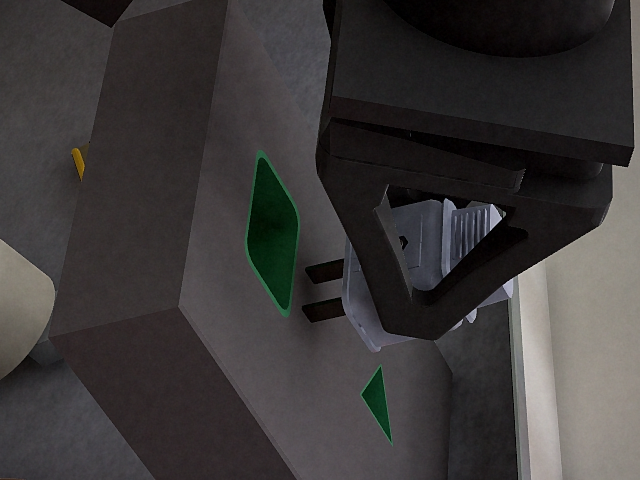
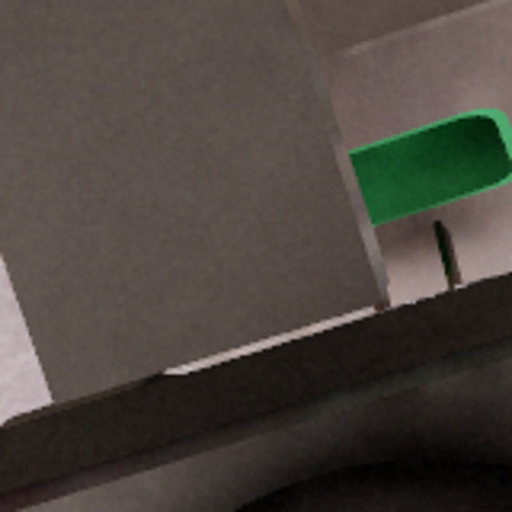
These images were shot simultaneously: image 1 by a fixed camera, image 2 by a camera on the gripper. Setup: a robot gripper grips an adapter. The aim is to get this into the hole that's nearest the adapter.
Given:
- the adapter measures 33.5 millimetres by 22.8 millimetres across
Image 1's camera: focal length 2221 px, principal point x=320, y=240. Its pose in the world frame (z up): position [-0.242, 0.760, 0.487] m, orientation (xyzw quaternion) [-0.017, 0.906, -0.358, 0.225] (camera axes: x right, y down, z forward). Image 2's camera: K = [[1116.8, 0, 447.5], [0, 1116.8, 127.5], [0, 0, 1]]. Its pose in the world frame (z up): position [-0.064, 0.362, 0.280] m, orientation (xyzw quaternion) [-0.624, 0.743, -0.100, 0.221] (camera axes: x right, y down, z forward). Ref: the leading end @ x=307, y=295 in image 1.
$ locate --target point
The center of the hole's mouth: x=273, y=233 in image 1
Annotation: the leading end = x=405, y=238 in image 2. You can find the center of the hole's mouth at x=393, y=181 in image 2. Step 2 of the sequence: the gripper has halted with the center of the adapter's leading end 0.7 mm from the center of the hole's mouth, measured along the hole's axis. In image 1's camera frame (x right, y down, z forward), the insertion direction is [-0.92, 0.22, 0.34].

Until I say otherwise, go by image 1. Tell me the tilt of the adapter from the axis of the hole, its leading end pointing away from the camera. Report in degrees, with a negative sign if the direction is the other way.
+0.7

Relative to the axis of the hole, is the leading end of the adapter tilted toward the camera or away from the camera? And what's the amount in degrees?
0.7° away

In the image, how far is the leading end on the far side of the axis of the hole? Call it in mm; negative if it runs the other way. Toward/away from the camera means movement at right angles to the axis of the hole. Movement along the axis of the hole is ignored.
+12.0

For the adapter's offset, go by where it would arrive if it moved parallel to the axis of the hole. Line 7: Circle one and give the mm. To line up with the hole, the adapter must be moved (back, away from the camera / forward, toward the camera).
Forward, toward the camera, 12.0 mm

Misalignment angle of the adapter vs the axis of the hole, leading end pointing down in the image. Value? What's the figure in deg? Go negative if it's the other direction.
-0.2

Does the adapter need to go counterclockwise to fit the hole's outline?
No

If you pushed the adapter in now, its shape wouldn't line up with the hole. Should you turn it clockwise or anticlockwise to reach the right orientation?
Turn it clockwise.

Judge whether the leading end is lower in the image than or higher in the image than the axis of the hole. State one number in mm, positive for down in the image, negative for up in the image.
+17.8
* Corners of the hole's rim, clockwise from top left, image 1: x=259, y=149, x=299, y=215, x=287, y=317, x=245, y=251
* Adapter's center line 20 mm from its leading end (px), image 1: x=377, y=279
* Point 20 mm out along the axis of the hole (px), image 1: x=344, y=215
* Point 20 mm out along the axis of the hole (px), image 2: x=423, y=300
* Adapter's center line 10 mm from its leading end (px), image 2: x=418, y=291
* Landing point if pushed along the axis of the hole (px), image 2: x=404, y=234
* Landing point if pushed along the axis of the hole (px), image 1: x=305, y=295
